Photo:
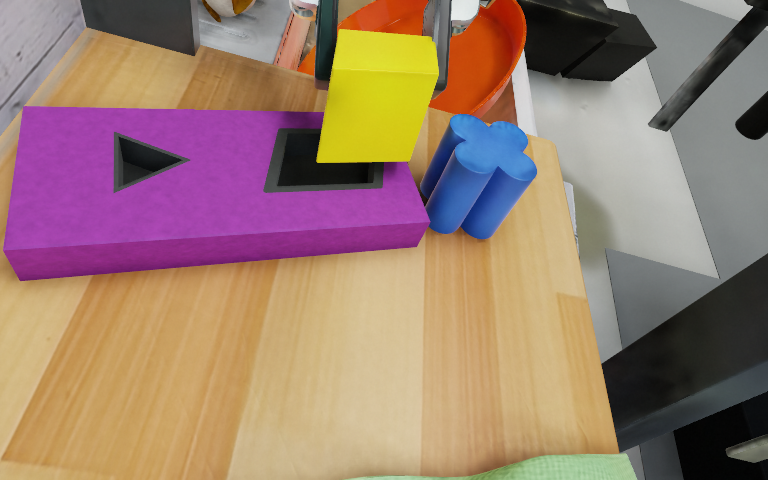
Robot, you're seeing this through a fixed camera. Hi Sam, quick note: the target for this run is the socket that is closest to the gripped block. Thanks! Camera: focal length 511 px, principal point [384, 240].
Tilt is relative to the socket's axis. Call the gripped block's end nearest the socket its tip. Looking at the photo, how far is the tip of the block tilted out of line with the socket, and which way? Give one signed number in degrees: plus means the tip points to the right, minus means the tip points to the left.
2.8°
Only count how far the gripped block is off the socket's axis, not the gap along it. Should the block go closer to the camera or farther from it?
Closer
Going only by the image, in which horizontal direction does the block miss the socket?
Rightward
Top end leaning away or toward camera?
away
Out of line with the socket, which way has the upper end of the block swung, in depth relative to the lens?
Away from the lens
